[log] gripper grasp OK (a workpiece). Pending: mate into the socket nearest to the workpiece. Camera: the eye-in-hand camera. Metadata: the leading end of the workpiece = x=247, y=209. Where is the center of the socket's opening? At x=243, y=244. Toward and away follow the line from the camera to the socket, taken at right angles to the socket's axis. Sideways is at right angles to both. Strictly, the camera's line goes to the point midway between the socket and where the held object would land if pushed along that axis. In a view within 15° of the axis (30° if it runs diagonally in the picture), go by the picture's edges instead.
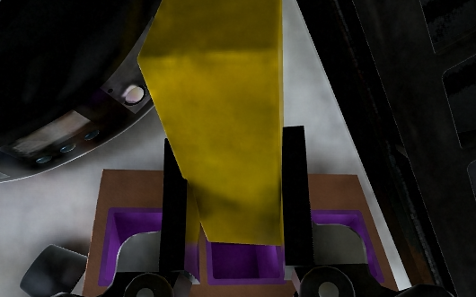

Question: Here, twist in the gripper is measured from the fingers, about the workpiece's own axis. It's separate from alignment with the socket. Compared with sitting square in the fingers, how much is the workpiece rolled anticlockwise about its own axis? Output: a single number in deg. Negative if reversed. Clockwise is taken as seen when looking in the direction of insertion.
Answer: -6
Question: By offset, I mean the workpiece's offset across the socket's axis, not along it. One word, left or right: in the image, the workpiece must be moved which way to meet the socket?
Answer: right
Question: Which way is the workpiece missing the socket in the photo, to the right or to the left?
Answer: It's missing it to the left.
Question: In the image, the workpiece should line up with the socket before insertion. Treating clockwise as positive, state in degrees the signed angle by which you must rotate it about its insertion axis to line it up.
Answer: -11°
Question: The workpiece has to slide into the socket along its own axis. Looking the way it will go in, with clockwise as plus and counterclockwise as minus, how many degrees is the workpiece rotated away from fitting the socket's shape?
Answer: +11°
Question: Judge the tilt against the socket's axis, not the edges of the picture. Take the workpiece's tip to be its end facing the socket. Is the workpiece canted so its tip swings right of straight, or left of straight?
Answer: Right
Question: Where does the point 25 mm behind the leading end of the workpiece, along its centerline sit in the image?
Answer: x=240, y=169
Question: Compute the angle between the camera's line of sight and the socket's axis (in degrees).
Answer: 27
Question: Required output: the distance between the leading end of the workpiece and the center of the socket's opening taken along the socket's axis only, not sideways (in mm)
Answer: 27
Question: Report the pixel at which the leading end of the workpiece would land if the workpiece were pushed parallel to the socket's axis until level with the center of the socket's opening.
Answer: x=236, y=240
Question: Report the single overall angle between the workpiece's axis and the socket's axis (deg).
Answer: 16
